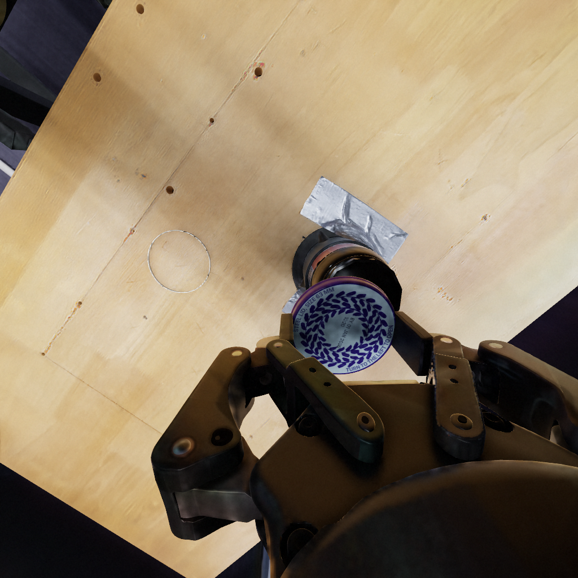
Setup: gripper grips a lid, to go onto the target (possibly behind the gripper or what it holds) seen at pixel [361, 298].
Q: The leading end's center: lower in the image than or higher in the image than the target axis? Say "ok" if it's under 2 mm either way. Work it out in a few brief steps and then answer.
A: Leading end at x=340, y=325, target at x=361, y=298
Gap along the axis ≈ 29.1 mm
Pushed straight on, it lands at x=334, y=310
Its miss has a component of 12.3 px down in the image
Scale that way ≈ 1.28 px/mm
Offset = 12.3 / 1.28 = 9.6 mm
=> Lower

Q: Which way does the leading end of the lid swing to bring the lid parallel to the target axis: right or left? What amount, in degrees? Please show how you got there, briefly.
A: Leading end at x=340, y=325
10 mm back along its center line: x=344, y=333
If it were straight, that would be at x=343, y=331
The difference has a component of 0.7 px right
At about 1.66 px/mm, that's 0.7 / 1.66 = 0.4 mm
Its rear end leans asin(0.4 / 10) = 2° that way, so its leading end points left
=> Right, 2°

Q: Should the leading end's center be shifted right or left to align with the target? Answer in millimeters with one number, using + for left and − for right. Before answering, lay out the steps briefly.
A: Leading end at x=340, y=325, target at x=361, y=298
Gap along the axis ≈ 29.1 mm
Pushed straight on, it lands at x=334, y=310
Its miss has a component of 26.4 px left
Scale that way ≈ 1.35 px/mm
Offset = 26.4 / 1.35 = 19.6 mm
=> -19.6

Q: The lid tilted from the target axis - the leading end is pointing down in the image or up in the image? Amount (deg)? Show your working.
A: Leading end at x=340, y=325
10 mm back along its center line: x=344, y=333
If it were straight, that would be at x=343, y=331
The difference has a component of 1.9 px down in the image
At about 1.53 px/mm, that's 1.9 / 1.53 = 1.2 mm
Its rear end leans asin(1.2 / 10) = 7° that way, so its leading end points up in the image
=> Up, 7°

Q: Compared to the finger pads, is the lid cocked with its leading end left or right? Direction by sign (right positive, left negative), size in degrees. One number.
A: 0
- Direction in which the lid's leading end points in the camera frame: [-0.01, -0.36, 0.93]
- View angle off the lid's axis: 31°
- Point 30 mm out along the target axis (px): x=373, y=311
